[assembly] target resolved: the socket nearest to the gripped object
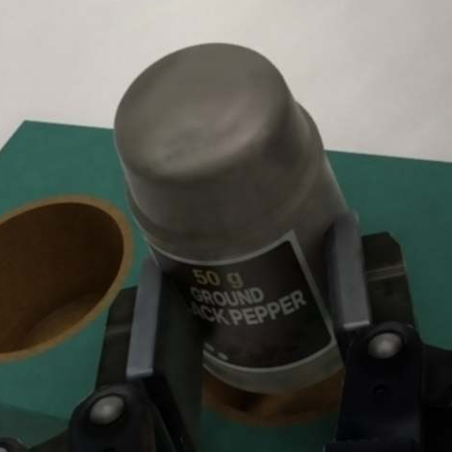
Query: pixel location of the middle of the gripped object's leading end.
(282,300)
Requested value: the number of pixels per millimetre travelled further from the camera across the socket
3.4
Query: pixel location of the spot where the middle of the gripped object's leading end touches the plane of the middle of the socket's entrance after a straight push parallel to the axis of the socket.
(290,319)
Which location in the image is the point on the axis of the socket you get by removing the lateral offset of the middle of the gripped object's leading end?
(285,299)
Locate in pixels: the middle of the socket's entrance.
(292,319)
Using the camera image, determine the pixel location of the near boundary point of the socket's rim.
(327,404)
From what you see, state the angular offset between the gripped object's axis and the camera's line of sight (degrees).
32°
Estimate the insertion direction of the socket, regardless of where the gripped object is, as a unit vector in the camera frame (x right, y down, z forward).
[0.23, 0.76, 0.61]
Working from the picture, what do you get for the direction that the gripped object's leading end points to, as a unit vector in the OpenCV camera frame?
[0.18, 0.66, 0.73]
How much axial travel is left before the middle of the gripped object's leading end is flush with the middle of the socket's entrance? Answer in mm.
6.9 mm
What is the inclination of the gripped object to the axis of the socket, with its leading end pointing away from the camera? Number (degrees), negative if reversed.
9
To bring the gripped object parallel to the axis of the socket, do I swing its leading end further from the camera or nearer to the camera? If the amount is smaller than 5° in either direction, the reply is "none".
Nearer
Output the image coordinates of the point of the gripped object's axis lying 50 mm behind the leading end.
(225,165)
